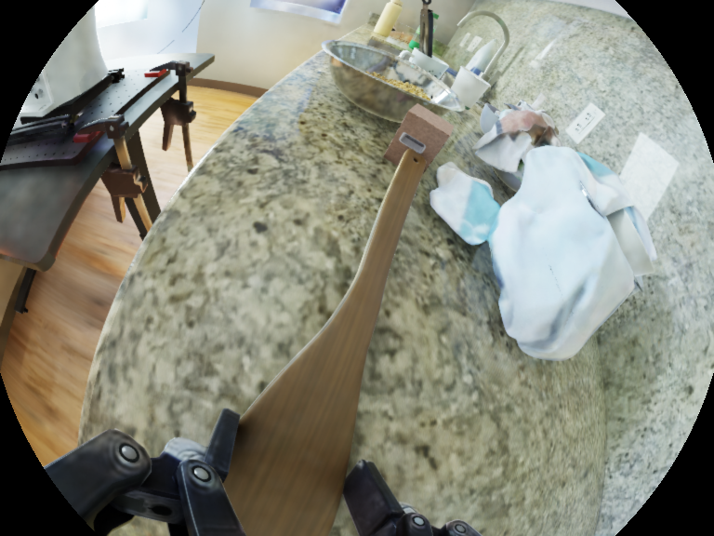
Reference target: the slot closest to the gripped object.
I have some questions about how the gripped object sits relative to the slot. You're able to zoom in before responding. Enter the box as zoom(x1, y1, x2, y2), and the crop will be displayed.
zoom(360, 90, 460, 190)
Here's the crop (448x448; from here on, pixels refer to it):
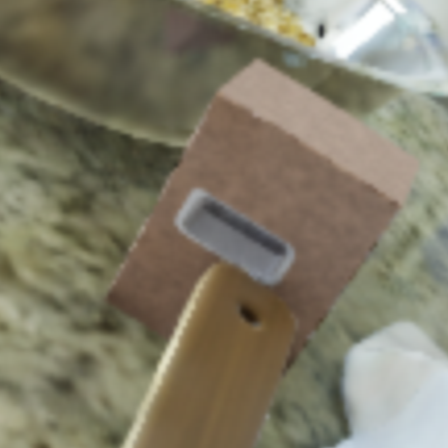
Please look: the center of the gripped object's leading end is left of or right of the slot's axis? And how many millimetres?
7 mm right
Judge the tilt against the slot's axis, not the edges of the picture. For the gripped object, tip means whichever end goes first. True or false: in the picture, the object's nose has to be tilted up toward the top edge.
False
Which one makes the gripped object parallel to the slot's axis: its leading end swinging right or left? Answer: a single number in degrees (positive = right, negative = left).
+4.4
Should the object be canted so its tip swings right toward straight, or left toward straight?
Right
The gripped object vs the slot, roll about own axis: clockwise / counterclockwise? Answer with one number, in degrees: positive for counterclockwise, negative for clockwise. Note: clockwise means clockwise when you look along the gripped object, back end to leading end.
-8.6
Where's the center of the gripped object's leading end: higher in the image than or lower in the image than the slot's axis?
Lower
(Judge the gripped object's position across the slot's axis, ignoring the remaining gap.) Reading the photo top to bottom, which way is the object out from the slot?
Toward the bottom
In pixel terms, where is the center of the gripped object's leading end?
(251, 294)
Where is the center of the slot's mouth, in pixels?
(234, 238)
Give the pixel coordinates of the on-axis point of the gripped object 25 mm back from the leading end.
(233, 341)
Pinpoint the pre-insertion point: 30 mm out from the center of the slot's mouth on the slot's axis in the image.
(202, 281)
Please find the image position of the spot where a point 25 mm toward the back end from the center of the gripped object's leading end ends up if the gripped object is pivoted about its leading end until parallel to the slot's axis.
(225, 335)
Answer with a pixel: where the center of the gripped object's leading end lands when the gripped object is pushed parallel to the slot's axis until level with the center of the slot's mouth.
(259, 281)
